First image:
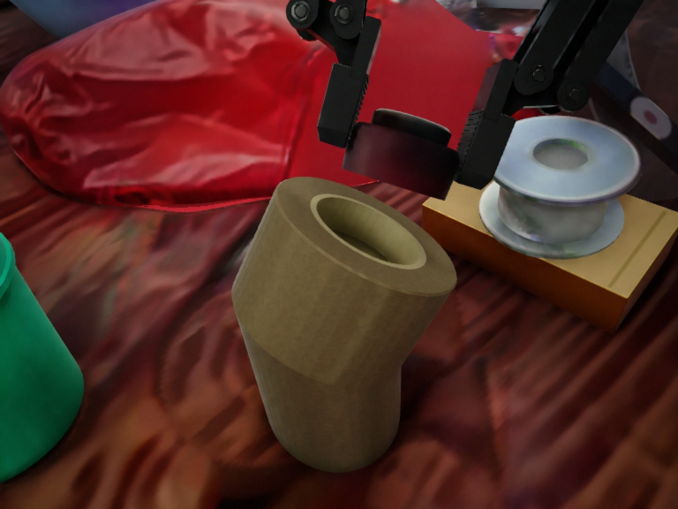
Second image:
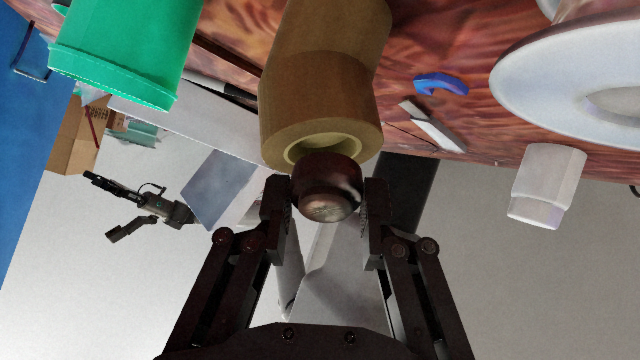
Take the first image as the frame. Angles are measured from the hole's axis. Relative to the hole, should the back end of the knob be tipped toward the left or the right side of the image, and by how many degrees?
Toward the right side, 11 degrees

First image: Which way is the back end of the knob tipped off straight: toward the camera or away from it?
The back end is tipped away from the camera.

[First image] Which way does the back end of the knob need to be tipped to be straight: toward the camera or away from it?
The back end needs to be tipped toward the camera.

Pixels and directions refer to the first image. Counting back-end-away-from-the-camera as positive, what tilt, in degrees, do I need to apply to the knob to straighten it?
-15 degrees

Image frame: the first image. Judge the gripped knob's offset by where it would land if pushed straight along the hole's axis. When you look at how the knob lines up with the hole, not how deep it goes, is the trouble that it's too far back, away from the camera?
Yes

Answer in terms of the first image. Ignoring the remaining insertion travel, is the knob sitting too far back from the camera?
Yes.

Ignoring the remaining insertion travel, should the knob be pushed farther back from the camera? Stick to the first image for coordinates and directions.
No.
